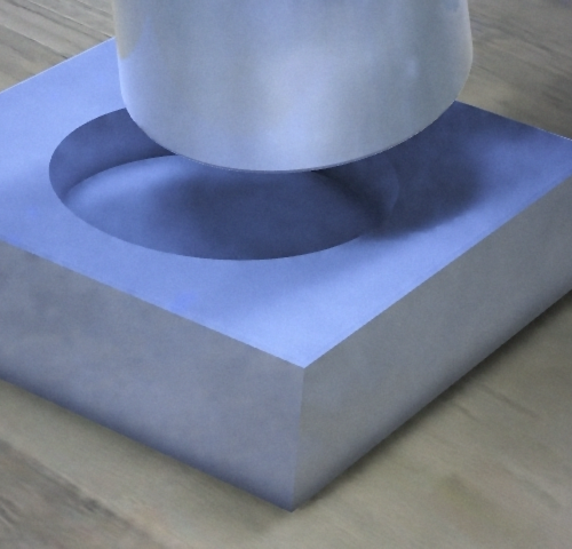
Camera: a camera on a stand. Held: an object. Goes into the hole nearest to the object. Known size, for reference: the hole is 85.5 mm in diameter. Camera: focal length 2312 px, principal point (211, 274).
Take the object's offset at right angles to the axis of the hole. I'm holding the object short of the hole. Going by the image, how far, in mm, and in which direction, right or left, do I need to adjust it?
15.4 mm, left
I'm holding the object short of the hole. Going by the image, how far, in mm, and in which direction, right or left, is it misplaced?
15.4 mm, right
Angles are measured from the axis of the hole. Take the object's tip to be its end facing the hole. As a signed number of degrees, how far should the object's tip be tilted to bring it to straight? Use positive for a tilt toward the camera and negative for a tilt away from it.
+11°
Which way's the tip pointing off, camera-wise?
Away from the camera.
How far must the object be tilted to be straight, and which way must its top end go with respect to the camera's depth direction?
11 degrees, top end away from the camera
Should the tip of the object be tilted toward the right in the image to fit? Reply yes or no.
no
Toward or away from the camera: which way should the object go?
Toward the camera
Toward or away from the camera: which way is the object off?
Away from the camera
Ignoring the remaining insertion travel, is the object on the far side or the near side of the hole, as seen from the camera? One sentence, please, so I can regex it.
It is on the far side.
